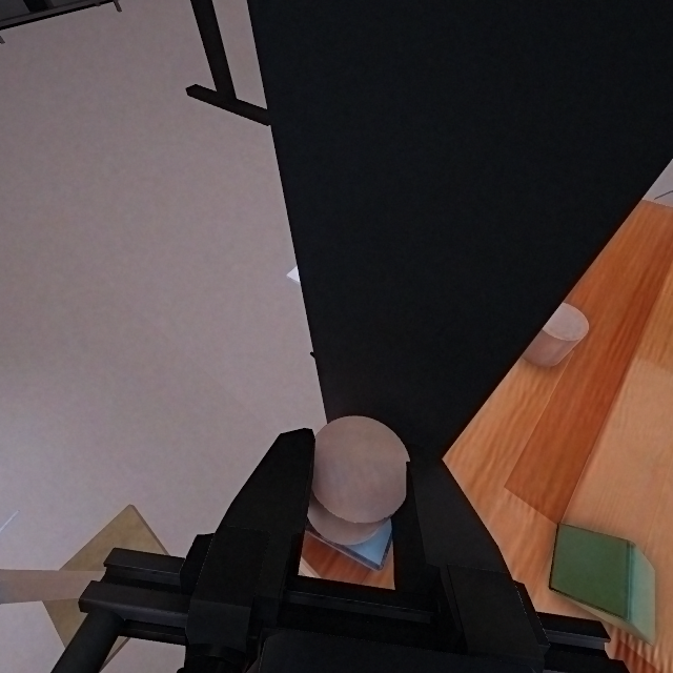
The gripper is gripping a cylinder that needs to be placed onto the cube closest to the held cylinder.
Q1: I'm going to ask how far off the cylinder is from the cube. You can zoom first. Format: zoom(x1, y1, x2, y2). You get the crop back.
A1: zoom(210, 410, 430, 630)
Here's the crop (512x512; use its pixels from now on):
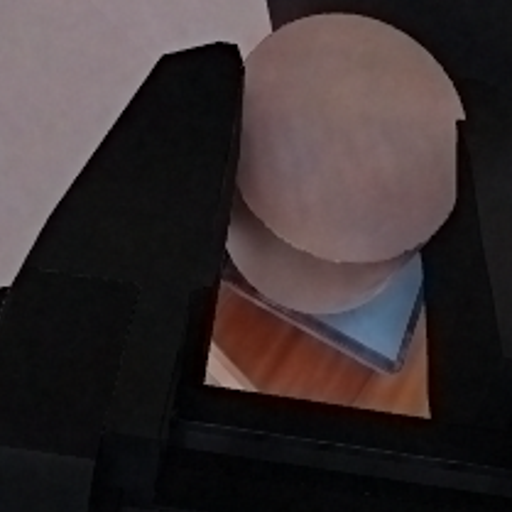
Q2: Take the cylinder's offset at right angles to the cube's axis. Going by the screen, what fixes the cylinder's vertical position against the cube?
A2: Bring it lower
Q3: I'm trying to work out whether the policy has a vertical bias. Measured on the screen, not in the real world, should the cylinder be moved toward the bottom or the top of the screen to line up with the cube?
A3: Bottom
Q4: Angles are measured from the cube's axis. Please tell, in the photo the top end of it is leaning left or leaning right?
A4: right
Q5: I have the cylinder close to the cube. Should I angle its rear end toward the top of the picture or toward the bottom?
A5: Bottom
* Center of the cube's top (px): (343, 221)
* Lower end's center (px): (317, 198)
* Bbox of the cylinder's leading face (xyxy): [217, 100, 415, 314]
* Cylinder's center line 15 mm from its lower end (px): (330, 165)
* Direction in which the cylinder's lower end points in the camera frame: [-0.10, 0.65, 0.76]
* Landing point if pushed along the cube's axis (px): (318, 211)
